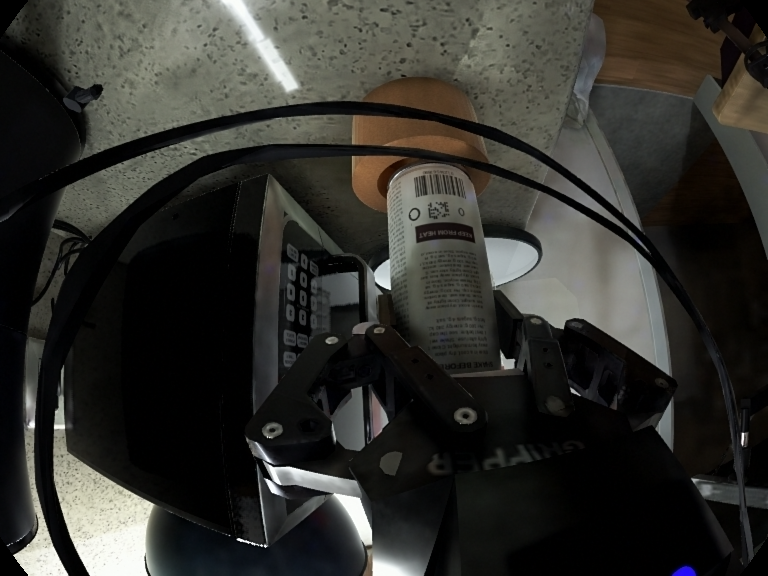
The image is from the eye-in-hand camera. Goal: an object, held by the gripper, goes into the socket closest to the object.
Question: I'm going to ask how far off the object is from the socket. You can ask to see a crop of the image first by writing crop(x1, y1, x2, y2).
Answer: crop(270, 90, 610, 430)
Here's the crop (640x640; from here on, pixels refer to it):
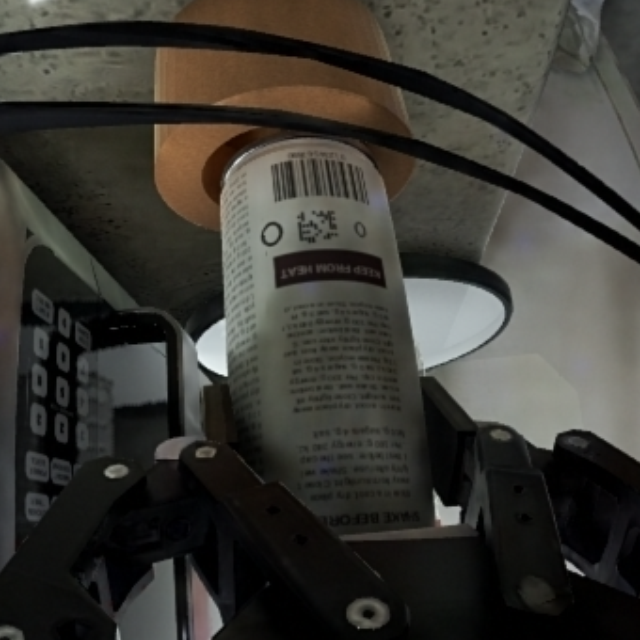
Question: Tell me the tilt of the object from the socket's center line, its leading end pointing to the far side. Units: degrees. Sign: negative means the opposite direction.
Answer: 4
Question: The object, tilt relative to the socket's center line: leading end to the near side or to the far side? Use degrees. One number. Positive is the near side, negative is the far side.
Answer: -4
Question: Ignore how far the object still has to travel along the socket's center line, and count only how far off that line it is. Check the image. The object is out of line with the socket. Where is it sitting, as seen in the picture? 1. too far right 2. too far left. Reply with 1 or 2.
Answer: 1
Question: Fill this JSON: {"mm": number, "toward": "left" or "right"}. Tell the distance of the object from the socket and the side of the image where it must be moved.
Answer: {"mm": 4.3, "toward": "left"}
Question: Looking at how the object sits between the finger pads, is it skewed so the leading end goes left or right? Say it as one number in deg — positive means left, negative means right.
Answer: -1
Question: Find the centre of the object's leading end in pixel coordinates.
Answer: (300, 181)
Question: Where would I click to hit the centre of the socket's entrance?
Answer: (287, 176)
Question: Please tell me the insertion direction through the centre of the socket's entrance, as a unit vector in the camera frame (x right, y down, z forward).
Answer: [-0.04, -0.96, 0.27]
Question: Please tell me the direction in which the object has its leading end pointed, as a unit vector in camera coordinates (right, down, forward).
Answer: [-0.03, -0.94, 0.33]
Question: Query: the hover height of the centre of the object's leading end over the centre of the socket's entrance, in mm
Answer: 2.4 mm
